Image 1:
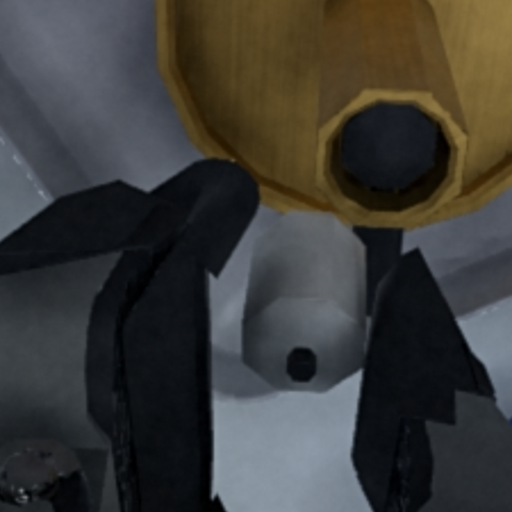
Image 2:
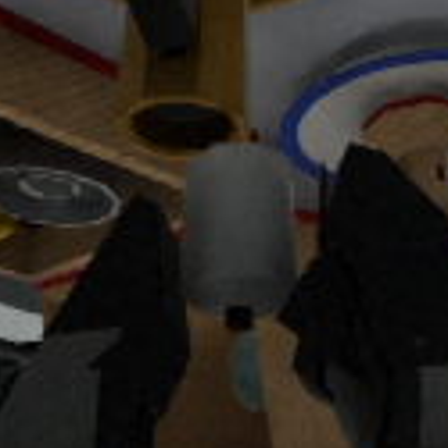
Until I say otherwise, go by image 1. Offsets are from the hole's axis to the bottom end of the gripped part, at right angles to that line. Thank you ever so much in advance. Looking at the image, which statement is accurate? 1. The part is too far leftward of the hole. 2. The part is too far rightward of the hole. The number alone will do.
1
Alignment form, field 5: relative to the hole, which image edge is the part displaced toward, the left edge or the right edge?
Left edge
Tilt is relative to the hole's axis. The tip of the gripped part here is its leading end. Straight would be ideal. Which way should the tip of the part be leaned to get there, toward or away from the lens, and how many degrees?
Away from the lens, 5°
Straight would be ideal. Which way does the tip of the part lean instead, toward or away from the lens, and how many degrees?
Toward the lens, 5°
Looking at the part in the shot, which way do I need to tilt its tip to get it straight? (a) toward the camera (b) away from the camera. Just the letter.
b
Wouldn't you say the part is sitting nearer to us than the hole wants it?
No
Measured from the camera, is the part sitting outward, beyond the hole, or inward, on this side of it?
Outward
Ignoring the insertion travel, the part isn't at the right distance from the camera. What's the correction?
Bring it closer to the camera.
